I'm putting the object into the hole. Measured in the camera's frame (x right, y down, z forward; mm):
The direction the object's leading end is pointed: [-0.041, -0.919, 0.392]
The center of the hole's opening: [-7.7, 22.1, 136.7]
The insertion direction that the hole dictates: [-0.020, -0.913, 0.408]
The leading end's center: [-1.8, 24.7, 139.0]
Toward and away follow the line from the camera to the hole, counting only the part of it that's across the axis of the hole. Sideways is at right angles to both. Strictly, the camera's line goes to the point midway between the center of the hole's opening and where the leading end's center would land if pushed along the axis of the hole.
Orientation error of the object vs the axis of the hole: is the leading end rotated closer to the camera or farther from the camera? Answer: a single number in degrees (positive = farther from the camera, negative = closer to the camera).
-1

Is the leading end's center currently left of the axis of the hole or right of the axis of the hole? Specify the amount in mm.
right, 6 mm

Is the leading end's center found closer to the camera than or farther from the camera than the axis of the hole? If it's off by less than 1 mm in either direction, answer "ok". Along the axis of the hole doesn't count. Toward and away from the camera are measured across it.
farther

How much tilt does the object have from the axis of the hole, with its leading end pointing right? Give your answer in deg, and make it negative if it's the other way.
-1
